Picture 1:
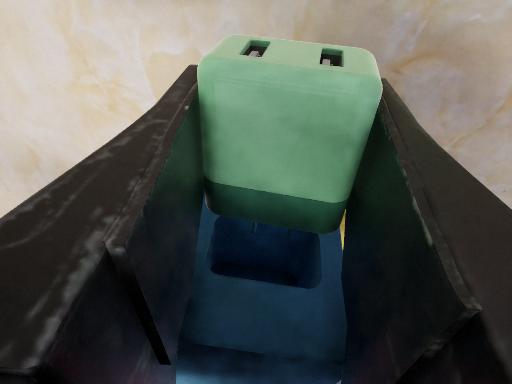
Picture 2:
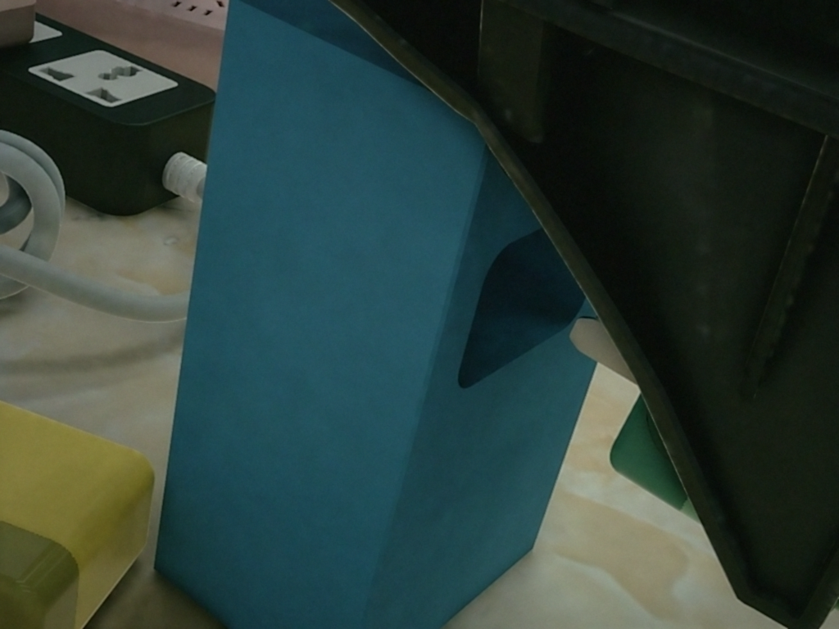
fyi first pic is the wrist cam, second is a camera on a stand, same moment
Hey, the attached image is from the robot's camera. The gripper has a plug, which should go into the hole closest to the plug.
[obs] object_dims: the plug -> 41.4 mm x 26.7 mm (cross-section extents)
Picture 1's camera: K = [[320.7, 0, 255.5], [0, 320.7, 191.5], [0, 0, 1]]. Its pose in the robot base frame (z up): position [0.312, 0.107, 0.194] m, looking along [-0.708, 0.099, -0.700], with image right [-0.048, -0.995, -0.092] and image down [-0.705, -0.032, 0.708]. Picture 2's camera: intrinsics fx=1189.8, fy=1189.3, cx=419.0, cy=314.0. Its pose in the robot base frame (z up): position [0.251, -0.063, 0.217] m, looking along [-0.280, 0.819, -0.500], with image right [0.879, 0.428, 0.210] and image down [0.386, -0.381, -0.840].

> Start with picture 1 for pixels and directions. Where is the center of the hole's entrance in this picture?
(266, 248)
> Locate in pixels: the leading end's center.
(271, 233)
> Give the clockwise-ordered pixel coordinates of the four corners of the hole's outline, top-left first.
(217, 211), (319, 228), (322, 291), (203, 272)
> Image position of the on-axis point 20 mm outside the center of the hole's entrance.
(276, 215)
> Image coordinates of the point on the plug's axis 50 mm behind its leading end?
(287, 100)
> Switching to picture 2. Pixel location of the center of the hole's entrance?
(540, 289)
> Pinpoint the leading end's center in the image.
(587, 316)
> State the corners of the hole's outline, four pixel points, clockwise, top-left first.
(491, 251), (621, 189), (578, 320), (451, 398)
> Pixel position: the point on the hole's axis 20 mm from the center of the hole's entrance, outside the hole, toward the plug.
(640, 343)
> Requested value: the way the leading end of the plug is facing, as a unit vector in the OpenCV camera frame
[-0.81, -0.50, 0.30]
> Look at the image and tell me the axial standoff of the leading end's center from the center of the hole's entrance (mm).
9.8 mm
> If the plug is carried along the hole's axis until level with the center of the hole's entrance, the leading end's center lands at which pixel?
(539, 290)
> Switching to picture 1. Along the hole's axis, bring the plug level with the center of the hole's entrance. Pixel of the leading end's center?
(266, 248)
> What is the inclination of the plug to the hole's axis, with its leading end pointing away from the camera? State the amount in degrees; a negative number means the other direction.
-5
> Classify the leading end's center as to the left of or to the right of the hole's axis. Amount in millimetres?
Right, 0.1 mm
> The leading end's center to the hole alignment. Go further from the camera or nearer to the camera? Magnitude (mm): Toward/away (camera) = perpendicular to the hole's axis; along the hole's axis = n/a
Nearer, 0.1 mm
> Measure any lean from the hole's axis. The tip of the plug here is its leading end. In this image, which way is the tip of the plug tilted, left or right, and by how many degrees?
Right, 7 degrees
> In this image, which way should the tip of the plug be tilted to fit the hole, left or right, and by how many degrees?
Left, 7 degrees
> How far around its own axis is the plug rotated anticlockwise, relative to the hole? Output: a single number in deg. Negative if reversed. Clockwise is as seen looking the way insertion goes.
-7
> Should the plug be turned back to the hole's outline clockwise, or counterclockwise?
counterclockwise
